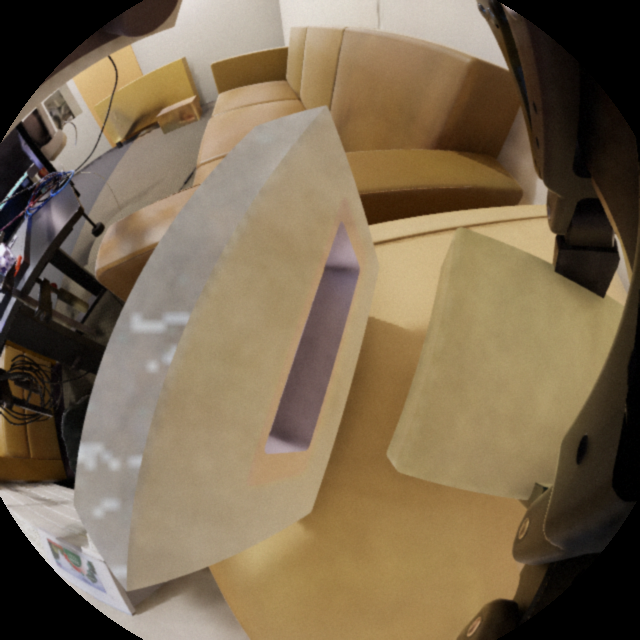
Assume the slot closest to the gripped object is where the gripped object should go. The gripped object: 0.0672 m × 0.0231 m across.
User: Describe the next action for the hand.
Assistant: Tilt the gripped object's back end 9.6° up in the image and 8.6° toward the camera, pivoting on its leading end. Move the gripped object 3.9 mm down in the image. Then slide it straight in.
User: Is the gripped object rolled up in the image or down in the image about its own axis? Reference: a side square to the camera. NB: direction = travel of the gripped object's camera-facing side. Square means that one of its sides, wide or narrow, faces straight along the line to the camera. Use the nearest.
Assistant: Up
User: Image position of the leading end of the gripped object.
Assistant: [429, 339]
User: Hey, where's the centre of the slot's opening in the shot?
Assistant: [324, 337]
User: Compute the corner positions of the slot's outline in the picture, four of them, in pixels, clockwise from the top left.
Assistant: [341, 218], [360, 268], [308, 450], [262, 454]
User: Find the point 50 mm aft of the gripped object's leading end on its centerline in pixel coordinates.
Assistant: [565, 386]
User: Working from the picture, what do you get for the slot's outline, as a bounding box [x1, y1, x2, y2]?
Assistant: [262, 218, 360, 454]
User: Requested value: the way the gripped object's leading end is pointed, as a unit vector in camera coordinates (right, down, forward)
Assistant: [-0.91, -0.30, 0.29]
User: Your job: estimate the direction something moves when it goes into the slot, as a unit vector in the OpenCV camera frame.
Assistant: [-0.90, -0.12, 0.43]
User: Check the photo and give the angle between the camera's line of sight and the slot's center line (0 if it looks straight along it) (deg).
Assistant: 66.5°
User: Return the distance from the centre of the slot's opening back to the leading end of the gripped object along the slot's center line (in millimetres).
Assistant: 30.9 mm
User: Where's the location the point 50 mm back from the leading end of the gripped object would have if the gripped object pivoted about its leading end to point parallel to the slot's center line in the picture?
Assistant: [584, 361]
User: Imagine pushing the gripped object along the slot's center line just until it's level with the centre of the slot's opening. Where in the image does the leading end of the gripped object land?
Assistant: [325, 324]
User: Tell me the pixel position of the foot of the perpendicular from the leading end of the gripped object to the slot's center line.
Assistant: [427, 353]
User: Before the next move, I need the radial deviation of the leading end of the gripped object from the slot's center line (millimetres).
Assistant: 4.1 mm
